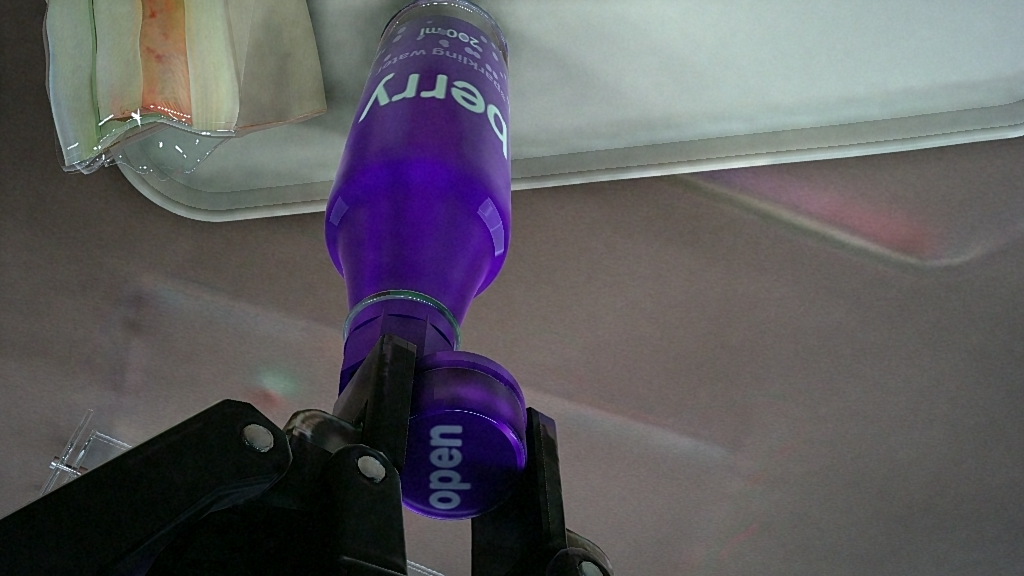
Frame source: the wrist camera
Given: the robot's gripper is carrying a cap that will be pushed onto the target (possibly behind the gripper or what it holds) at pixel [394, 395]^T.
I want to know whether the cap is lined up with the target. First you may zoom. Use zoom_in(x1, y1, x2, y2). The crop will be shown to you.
zoom_in(240, 110, 690, 560)
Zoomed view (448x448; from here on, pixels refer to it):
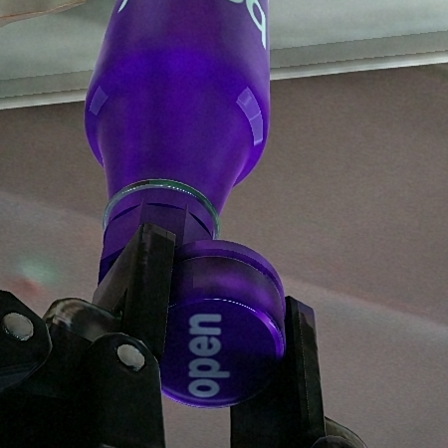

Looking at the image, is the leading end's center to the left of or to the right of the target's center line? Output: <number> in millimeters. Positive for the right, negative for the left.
12

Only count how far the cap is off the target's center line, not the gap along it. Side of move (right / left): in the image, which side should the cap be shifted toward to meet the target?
Left

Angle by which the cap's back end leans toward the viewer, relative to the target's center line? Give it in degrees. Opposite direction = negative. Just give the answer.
9

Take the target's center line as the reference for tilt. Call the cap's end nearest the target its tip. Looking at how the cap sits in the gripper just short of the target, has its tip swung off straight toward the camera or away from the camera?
Its tip has swung 9° away from the camera.
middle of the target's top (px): x=153, y=284
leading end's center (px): x=213, y=300
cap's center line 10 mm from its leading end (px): x=211, y=330
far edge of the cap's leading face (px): x=205, y=357
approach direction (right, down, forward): [-0.01, -0.59, 0.81]
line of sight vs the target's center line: 44 degrees
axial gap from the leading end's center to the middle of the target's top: 4 mm
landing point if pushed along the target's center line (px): x=213, y=287
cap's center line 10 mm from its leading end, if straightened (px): x=210, y=337
